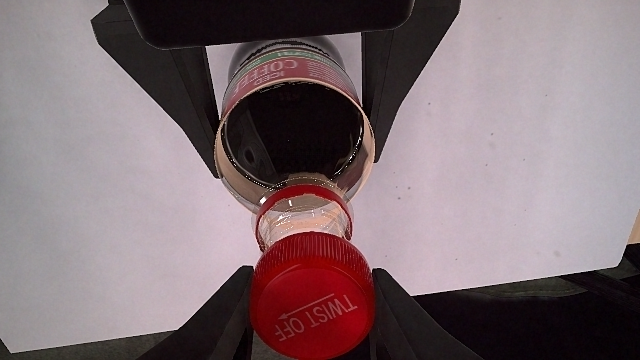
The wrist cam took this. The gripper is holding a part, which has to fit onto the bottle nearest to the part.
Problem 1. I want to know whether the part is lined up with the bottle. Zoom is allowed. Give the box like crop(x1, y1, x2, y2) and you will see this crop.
crop(190, 130, 420, 360)
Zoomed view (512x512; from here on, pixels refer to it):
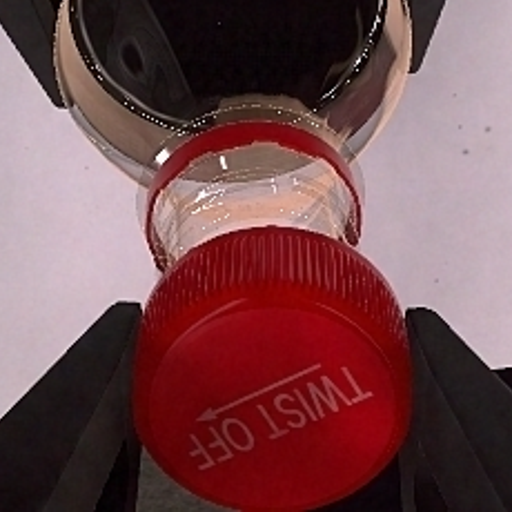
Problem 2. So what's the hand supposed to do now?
Tilt the part's tail end 4° to the right and 10° away from the viewer, pivoting on its leading end. Move the part 0.7 mm to the left and 6.9 mm away from the viewer. Then push it straight on.
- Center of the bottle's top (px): (260, 284)
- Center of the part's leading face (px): (272, 339)
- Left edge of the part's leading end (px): (141, 349)
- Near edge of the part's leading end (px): (261, 223)
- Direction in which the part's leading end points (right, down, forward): [-0.01, -0.39, 0.92]
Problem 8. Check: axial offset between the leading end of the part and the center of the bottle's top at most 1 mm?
No
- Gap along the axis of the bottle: 16.7 mm
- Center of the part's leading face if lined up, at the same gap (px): (271, 382)
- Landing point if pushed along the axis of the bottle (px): (261, 243)
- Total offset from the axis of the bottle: 6.9 mm
